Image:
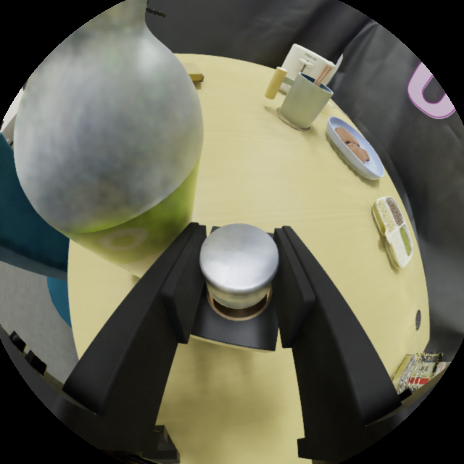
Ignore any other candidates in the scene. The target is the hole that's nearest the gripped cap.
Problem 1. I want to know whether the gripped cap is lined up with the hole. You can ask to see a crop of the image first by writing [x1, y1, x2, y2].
[170, 220, 300, 350]
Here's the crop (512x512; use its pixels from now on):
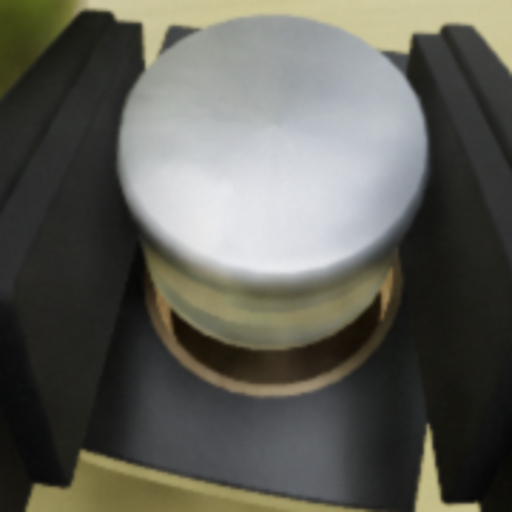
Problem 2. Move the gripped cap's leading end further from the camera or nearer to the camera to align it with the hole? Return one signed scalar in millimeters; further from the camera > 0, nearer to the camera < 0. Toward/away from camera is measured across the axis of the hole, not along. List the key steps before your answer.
Leading end at (268, 232), hole at (272, 270)
Gap along the axis ≈ 15.8 mm
Pushed straight in, it lands at (273, 281)
Its miss has a component of 11.2 px nearer to the camera
Scale that way ≈ 6.71 px/mm
Offset = 11.2 / 6.71 = 1.7 mm
Answer: 1.7
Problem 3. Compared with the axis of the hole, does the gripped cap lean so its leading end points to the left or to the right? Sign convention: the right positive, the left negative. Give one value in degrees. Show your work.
Leading end at (268, 232)
20 mm back along its center line: (273, 140)
If it were straight, that would be at (260, 138)
The difference has a component of 12.9 px to the right
At about 10.96 px/mm, that's 12.9 / 10.96 = 1.2 mm
Its back end leans asin(1.2 / 20) = 3° that way, so its leading end points to the left
Answer: -3
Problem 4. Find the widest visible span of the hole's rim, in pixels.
237 px
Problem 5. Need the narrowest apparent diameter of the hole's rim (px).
215 px
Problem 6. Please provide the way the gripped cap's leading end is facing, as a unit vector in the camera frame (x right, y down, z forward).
[0.01, 0.64, 0.77]
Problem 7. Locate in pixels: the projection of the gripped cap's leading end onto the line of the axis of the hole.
(268, 219)
